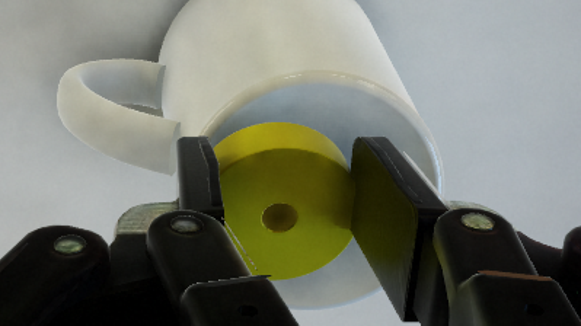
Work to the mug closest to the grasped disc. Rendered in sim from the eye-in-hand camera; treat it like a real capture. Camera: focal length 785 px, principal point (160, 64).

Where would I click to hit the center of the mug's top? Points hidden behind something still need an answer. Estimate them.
(312, 196)

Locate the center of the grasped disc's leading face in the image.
(271, 188)

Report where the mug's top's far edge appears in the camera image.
(340, 286)

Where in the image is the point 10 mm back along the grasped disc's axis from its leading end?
(278, 215)

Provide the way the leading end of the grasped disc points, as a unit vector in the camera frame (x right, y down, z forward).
[-0.03, -0.45, 0.89]

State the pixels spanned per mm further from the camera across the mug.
3.7

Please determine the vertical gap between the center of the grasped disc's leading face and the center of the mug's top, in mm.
10.0 mm

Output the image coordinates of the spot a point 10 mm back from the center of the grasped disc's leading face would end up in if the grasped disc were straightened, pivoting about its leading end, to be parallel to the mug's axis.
(276, 207)

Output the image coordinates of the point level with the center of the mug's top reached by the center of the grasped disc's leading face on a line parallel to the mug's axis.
(267, 171)

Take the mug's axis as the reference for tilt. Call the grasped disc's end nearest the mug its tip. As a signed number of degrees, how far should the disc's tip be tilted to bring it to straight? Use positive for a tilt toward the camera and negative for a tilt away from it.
-11°

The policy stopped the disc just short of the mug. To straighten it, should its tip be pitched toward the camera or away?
Its tip should be pitched away from the camera.

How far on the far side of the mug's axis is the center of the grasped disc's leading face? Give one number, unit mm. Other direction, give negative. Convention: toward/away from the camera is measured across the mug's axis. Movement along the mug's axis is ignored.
-9.7

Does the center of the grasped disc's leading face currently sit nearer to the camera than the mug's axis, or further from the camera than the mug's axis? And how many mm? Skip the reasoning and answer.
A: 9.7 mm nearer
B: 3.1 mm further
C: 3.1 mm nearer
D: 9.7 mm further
A
